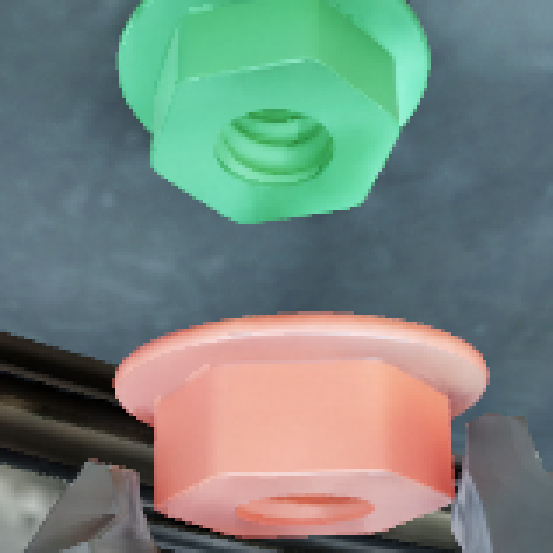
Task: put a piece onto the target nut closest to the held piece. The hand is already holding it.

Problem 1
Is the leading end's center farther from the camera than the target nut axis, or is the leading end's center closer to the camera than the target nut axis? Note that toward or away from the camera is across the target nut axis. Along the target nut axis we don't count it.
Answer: Farther
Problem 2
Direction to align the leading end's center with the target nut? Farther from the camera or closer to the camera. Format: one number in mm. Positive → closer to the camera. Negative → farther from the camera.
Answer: 2
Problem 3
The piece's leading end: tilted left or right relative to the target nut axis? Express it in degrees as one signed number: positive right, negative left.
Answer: 0
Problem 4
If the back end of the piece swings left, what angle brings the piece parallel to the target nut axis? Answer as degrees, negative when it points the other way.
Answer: 0
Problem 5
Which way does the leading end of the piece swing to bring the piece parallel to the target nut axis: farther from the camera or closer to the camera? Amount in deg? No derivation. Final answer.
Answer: 12° farther
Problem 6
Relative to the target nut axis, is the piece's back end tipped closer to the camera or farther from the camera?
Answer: Farther
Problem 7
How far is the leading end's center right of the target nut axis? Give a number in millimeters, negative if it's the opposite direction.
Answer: 2
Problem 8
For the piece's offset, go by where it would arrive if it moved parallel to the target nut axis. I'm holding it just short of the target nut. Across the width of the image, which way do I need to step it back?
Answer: To the left.
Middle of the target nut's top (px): x=273, y=150
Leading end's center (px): x=301, y=378
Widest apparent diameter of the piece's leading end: 373 px
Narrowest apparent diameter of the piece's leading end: 121 px
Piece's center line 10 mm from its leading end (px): x=303, y=481
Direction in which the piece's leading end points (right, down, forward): [-0.02, -0.80, 0.59]
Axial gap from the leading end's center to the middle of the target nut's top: 26 mm
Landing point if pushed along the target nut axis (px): x=296, y=163
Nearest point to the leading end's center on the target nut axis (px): x=274, y=366
